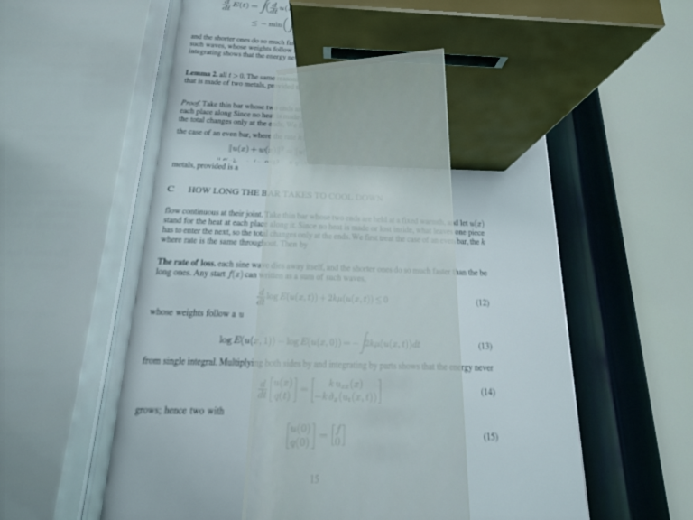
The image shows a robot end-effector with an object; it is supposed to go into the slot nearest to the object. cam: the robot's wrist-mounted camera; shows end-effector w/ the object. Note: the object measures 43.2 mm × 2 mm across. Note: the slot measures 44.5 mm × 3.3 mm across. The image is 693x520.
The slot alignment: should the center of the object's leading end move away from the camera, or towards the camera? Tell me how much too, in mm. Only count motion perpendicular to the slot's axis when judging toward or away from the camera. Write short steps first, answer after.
Leading end at (356, 62), slot at (415, 57)
Gap along the axis ≈ 3.3 mm
Pushed straight in, it lands at (356, 51)
Its miss has a component of 11.6 px towards the camera
Scale that way ≈ 3.08 px/mm
Offset = 11.6 / 3.08 = 3.8 mm
Final answer: 3.8 mm away
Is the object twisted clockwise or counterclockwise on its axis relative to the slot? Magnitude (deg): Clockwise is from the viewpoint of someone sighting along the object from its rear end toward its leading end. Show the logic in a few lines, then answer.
Across its leading end, its midline runs from (276, 72) to (443, 51)
Matched to the slot, that would run from (271, 57) to (438, 67)
So it's rolled about 13° counterclockwise
Final answer: 13° counterclockwise
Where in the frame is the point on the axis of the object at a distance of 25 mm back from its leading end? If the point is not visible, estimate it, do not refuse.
(355, 150)
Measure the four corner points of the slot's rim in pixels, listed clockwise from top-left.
(331, 47), (500, 57), (494, 67), (331, 58)
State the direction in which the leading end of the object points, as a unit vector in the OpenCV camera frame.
[0.02, -0.98, 0.22]
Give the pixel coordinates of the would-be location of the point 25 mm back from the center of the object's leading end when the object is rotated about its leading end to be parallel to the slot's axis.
(355, 150)
